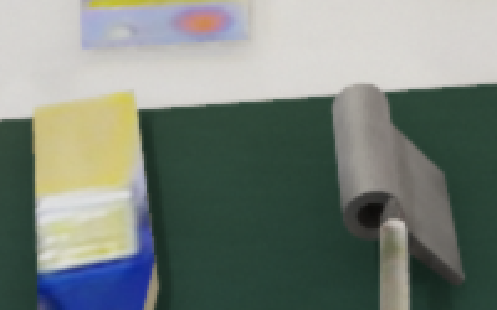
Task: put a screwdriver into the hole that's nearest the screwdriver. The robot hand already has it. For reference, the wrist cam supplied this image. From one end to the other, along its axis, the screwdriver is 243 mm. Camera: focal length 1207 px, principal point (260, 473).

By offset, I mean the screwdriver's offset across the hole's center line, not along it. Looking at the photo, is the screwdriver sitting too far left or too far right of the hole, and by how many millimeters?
Too far right, 5 mm
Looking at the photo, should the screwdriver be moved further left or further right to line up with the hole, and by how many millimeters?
Further left, 5 mm
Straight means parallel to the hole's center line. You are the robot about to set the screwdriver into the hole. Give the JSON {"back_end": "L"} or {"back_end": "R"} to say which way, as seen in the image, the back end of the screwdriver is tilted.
{"back_end": "L"}
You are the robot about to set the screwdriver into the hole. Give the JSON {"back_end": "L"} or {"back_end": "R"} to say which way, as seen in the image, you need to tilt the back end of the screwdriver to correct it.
{"back_end": "R"}
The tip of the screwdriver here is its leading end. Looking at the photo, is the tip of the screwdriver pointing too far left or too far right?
It's pointing too far right.
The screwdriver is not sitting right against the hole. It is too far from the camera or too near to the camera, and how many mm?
Too near to the camera, by 5 mm.
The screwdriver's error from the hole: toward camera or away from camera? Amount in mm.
Toward camera, 5 mm.
